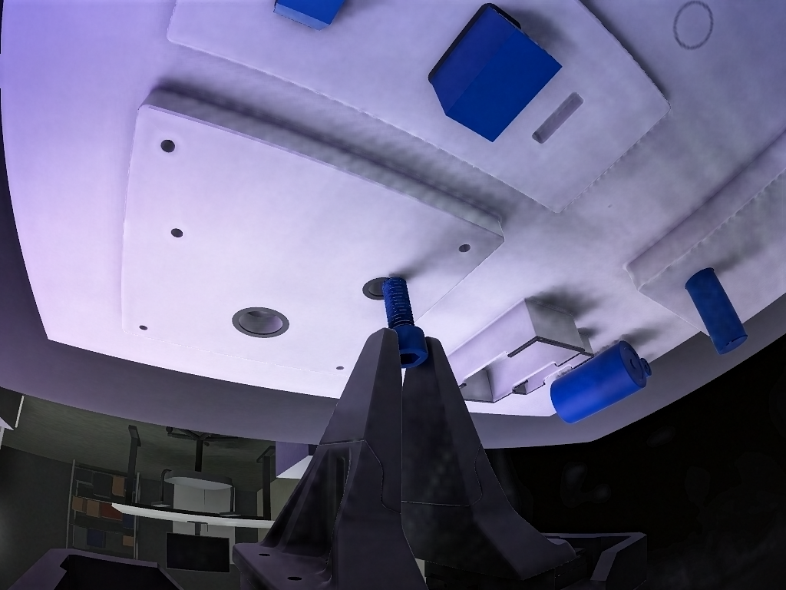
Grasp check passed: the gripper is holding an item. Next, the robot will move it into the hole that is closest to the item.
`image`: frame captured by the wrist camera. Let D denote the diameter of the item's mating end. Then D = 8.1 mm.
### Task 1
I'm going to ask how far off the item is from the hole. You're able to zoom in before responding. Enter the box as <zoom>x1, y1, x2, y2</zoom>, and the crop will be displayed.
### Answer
<zoom>320, 240, 460, 380</zoom>
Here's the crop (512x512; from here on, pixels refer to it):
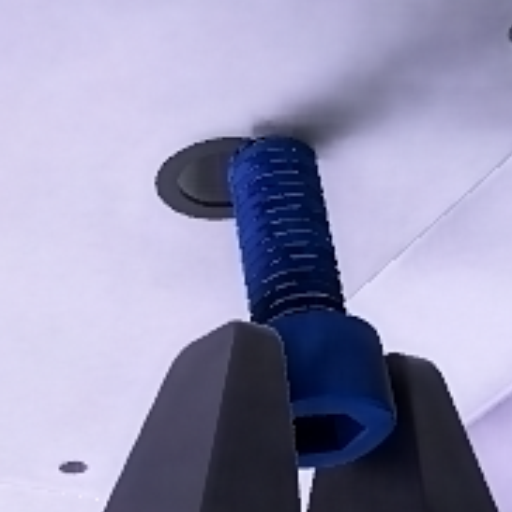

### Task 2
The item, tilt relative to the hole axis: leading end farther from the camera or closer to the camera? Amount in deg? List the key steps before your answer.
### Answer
If it were straight, the item would be seen about 53° from end-on
It's seen about 52° from end-on
Its back end leans 53 - 52 = 1° closer to the camera, so its leading end points farther from the camera
Final answer: 1° farther

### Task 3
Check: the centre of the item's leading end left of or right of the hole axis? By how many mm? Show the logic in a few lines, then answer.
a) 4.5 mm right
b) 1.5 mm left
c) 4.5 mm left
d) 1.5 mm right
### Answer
Leading end at (271, 160), hole at (224, 180)
Gap along the axis ≈ 1.6 mm
Pushed straight in, it lands at (269, 147)
Its miss has a component of 48.3 px right
Scale that way ≈ 10.84 px/mm
Offset = 48.3 / 10.84 = 4.5 mm
Final answer: a

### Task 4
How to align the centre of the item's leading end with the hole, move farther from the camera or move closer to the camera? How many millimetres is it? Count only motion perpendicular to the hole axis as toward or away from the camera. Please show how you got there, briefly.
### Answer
Leading end at (271, 160), hole at (224, 180)
Gap along the axis ≈ 1.6 mm
Pushed straight in, it lands at (269, 147)
Its miss has a component of 27.6 px closer to the camera
Scale that way ≈ 6.44 px/mm
Offset = 27.6 / 6.44 = 4.3 mm
Final answer: 4.3 mm farther

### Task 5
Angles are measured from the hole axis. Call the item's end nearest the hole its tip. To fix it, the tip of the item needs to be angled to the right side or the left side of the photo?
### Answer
It needs to be angled to the right side.

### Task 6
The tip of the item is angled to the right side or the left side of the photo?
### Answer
It is angled to the left side.
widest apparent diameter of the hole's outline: 95 px
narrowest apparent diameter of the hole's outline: 55 px
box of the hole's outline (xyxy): [177, 151, 271, 207]
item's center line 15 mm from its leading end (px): (295, 297)
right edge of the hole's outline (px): (272, 174)
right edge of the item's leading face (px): (316, 154)
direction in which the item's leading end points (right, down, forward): [-0.13, -0.79, 0.60]
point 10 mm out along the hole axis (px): (234, 269)
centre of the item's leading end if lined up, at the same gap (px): (226, 194)
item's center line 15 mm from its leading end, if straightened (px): (290, 301)
